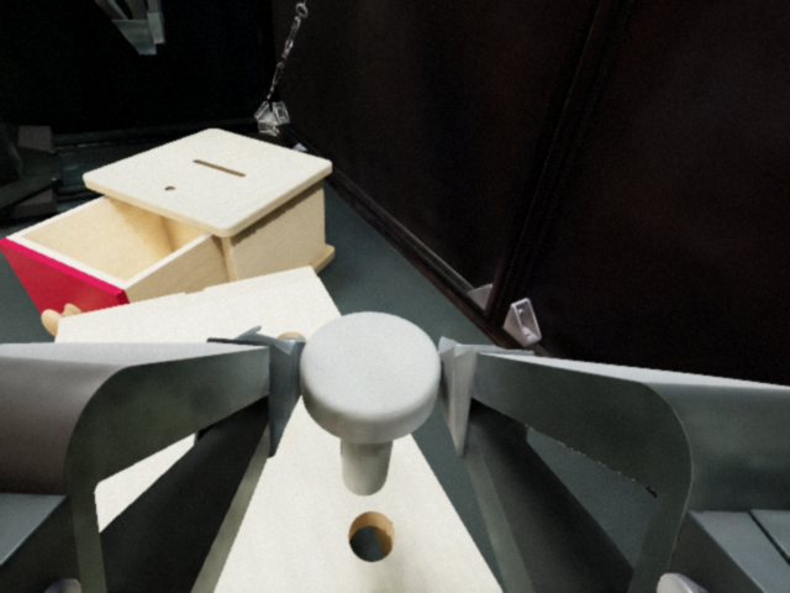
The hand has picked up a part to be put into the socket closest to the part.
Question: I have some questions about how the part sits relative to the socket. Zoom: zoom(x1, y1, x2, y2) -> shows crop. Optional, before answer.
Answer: zoom(170, 283, 480, 593)
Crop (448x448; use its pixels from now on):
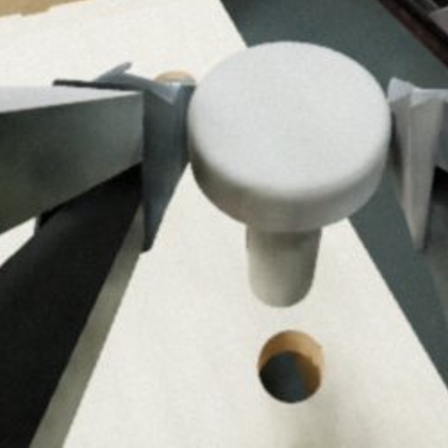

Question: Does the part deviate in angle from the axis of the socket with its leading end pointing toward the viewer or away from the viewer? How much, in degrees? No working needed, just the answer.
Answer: 1° toward

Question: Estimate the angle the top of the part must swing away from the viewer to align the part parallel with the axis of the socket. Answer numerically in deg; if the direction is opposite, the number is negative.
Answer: -1

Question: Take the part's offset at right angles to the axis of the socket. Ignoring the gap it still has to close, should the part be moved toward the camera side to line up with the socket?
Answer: Yes

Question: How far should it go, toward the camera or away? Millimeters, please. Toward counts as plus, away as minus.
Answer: +10.0 mm
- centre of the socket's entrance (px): [291, 365]
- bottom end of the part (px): [281, 276]
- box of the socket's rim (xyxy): [257, 330, 325, 403]
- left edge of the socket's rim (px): [257, 361]
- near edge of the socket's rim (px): [287, 403]
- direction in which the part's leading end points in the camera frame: [-0.08, 0.77, 0.63]
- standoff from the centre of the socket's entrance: 21.0 mm
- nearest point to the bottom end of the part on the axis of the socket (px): [297, 325]
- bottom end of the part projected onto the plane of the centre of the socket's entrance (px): [277, 318]
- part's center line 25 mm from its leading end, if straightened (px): [286, 213]
